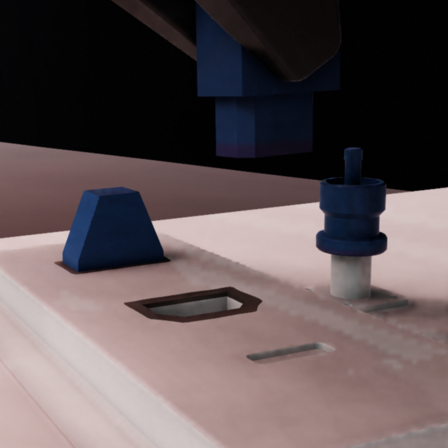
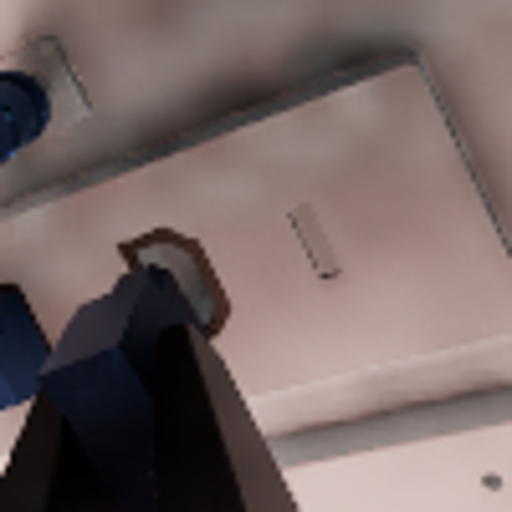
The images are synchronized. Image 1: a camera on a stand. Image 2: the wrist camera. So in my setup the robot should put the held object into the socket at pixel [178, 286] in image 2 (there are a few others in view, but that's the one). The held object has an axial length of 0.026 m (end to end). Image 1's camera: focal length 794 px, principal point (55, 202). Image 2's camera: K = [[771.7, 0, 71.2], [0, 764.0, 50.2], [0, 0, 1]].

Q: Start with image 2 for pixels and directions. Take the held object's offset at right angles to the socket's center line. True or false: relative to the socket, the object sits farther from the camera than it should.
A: False
